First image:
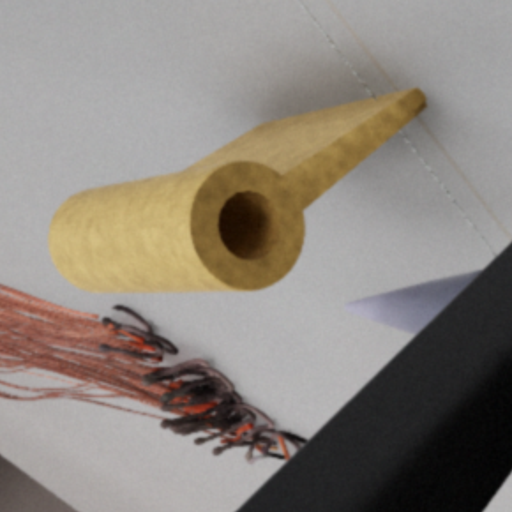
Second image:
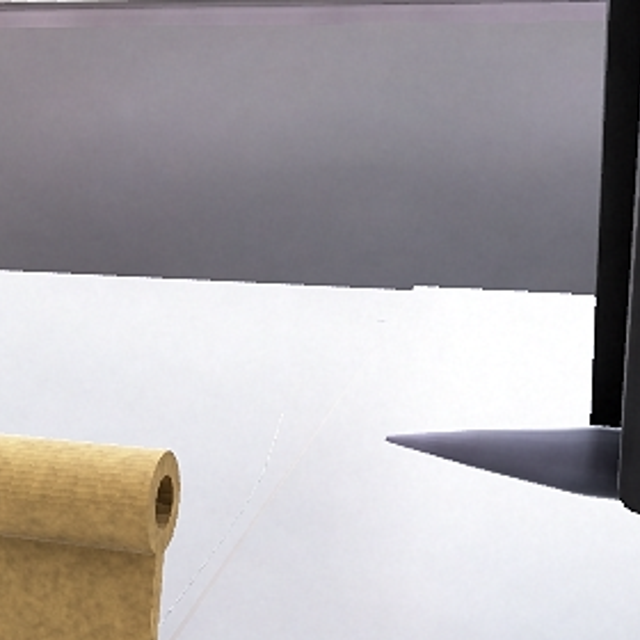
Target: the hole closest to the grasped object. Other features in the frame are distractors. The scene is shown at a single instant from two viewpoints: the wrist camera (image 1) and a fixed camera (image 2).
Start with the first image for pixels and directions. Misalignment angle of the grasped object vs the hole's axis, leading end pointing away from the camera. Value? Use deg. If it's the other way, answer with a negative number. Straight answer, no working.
-3
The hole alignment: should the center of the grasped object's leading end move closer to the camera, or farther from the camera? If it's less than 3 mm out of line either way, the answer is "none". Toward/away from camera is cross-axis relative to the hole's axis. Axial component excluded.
Farther
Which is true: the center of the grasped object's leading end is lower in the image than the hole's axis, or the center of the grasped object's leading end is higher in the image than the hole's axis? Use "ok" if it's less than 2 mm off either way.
Lower
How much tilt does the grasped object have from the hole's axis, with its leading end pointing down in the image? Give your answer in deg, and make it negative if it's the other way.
-1
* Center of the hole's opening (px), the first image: [250, 225]
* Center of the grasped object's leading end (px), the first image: [347, 307]
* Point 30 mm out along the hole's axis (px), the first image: [411, 209]
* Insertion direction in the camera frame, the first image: [-0.71, 0.03, 0.70]
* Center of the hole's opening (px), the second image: [164, 502]
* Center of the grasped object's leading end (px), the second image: [385, 438]
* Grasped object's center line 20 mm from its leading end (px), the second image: [543, 456]
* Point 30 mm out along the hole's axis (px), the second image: [370, 525]
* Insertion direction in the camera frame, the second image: [-0.96, -0.12, 0.27]
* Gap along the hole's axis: 31.1 mm
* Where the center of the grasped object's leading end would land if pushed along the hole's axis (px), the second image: [163, 419]
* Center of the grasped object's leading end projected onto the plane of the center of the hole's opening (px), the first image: [183, 306]
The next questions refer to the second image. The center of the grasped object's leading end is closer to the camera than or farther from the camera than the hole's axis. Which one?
Closer
